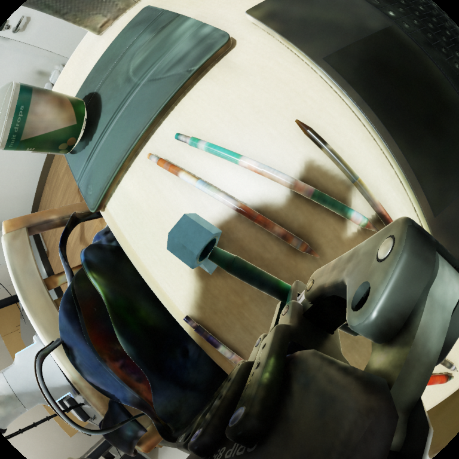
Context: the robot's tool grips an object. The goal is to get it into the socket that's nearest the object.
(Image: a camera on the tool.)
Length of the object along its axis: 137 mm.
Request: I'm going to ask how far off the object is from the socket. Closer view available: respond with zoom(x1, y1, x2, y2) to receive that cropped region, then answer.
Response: zoom(180, 210, 280, 310)
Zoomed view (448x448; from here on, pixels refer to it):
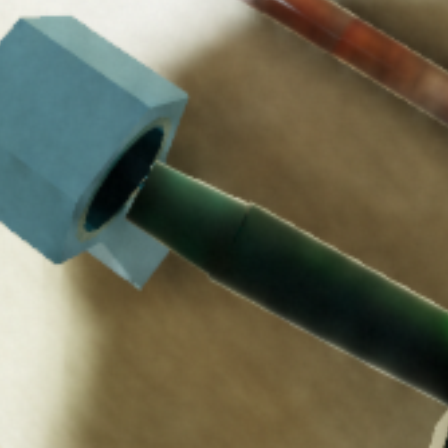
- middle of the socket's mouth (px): (124, 179)
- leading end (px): (139, 189)
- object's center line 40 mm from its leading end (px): (395, 331)
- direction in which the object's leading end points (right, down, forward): [-0.87, -0.50, -0.02]
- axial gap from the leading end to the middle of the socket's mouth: 2 mm
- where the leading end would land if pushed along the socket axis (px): (128, 181)
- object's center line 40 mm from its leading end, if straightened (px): (390, 362)
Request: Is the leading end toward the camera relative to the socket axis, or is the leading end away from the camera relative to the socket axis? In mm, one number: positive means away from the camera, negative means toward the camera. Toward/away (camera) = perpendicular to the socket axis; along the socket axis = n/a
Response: 2
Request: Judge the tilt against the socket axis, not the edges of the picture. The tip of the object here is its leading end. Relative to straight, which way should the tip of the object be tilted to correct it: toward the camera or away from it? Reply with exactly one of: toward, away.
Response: away
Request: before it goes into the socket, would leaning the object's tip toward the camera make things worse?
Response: yes
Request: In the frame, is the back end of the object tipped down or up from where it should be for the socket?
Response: up
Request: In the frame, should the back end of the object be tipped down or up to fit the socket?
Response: down
